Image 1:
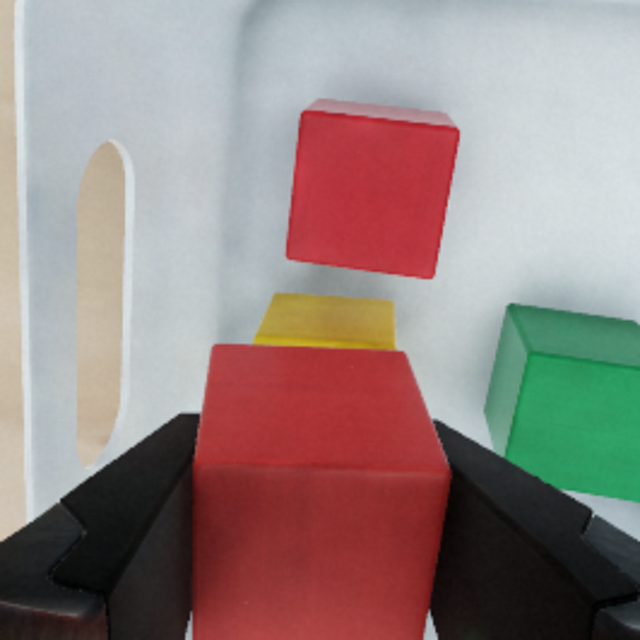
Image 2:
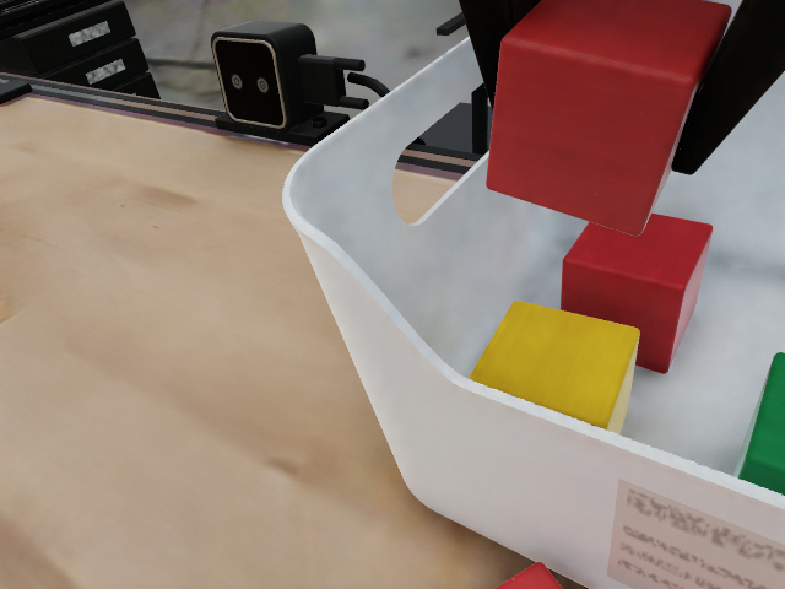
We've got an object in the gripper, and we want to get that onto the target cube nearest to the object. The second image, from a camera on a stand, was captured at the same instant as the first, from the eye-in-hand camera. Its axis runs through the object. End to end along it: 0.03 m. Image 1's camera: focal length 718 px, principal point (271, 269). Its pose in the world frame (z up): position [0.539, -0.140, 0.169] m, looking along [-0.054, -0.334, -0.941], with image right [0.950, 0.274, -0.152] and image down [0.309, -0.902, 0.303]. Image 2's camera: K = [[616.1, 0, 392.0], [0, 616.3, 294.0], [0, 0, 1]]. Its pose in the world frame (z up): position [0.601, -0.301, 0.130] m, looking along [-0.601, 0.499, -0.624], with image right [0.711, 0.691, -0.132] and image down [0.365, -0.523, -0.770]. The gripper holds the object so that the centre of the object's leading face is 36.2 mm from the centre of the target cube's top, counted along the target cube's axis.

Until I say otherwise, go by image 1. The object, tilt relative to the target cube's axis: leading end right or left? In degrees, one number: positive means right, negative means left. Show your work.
Leading end at (303, 426)
30 mm back along its center line: (315, 568)
If it were straight, that would be at (275, 552)
The difference has a component of 41.7 px right
At about 8.28 px/mm, that's 41.7 / 8.28 = 5.0 mm
Its rear end leans asin(5.0 / 30) = 10° that way, so its leading end points left
Answer: -10
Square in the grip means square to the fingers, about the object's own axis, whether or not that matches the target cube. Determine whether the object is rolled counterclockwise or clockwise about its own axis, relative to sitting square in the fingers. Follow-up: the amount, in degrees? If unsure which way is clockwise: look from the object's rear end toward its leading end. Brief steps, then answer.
Across its leading end, its midline runs from (209, 423) to (396, 430)
Square in the fingers, that would run from (209, 424) to (396, 429)
So it's rolled about 1° clockwise
Answer: 1° clockwise
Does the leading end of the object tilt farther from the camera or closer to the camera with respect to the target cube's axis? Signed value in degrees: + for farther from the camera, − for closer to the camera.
-3
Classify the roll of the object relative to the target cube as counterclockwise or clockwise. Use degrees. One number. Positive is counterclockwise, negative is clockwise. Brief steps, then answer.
Across its leading end, its midline runs from (209, 423) to (396, 430)
Matched to the target cube, that would run from (209, 426) to (396, 427)
So it's rolled about 2° clockwise
Answer: -2
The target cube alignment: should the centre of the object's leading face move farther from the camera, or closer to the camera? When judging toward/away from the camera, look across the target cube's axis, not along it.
Farther
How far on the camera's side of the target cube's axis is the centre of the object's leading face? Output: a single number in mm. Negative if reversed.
15.5
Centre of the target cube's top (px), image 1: (320, 405)
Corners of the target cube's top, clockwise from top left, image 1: (251, 335), (397, 346), (387, 473), (250, 459)
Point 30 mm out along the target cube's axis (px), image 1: (305, 487)
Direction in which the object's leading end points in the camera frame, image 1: [-0.01, -0.37, 0.93]
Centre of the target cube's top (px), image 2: (554, 353)
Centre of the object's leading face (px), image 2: (583, 172)
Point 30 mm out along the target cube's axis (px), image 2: (559, 240)
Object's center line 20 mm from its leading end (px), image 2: (606, 77)
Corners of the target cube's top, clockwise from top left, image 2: (513, 296), (642, 326), (607, 425), (463, 381)
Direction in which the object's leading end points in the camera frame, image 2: [0.02, 0.68, 0.73]
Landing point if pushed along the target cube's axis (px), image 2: (574, 309)
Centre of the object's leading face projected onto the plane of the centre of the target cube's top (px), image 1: (322, 338)
